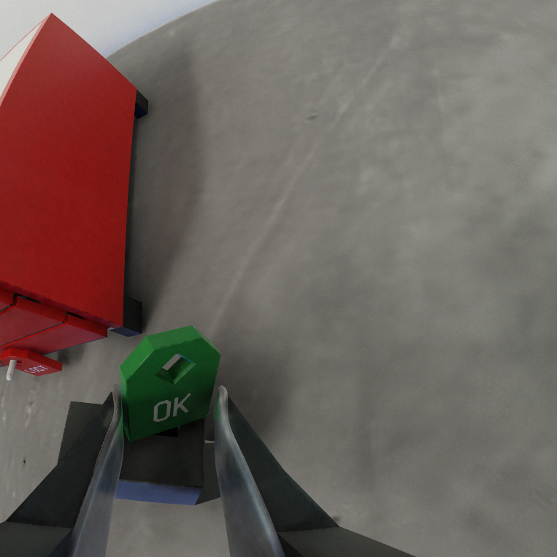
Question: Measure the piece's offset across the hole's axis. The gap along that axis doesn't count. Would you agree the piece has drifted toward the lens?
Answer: Yes

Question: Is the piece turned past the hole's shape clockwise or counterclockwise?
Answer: counterclockwise

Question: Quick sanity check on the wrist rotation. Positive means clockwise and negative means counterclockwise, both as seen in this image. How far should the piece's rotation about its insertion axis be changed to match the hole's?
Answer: 27.5°

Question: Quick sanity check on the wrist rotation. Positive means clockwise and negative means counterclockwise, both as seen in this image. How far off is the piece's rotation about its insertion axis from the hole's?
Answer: -27.5°

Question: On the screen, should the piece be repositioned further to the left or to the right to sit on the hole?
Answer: It should be repositioned further to the left.

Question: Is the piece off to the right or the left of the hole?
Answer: It's off to the right.

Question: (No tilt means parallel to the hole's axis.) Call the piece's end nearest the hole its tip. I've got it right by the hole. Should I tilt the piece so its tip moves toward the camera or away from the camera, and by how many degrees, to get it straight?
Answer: Tip away from the camera, 11.1°

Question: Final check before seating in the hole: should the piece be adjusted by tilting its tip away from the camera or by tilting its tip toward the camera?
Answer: It should be adjusted by tilting its tip 11.1° away from the camera.

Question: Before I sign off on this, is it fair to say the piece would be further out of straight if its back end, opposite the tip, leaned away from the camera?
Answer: Yes

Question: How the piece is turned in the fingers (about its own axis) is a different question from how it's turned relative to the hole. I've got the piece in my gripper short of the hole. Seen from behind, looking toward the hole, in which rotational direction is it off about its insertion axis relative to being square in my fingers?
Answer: Counter-clockwise

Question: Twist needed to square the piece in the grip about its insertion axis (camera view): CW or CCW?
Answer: CW
